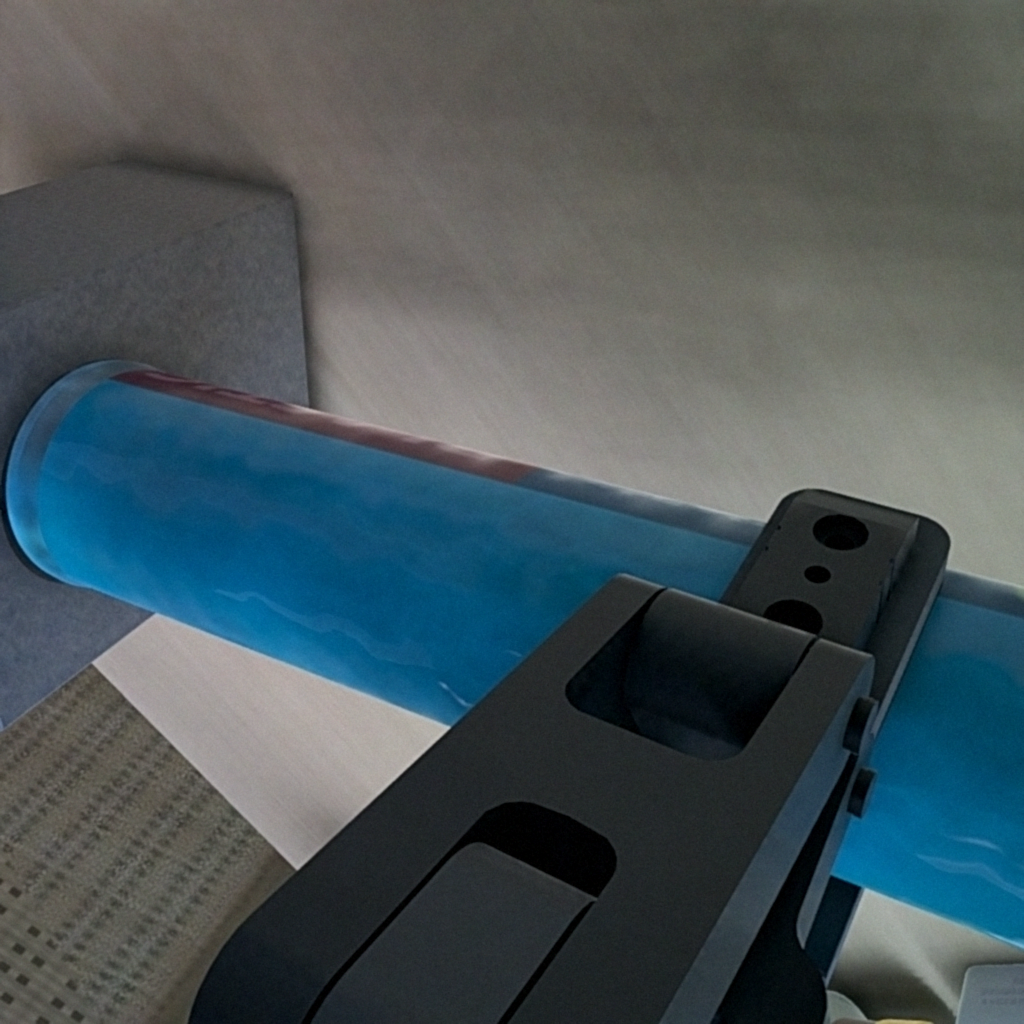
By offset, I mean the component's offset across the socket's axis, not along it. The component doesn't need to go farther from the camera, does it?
Yes, it does.
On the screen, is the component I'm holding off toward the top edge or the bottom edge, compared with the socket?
top
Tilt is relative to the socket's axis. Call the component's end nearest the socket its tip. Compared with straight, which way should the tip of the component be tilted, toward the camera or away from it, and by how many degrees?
Toward the camera, 5°
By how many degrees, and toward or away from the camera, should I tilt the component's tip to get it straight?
5 degrees, toward the camera.
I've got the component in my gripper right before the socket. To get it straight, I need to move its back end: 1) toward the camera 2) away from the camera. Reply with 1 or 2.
2
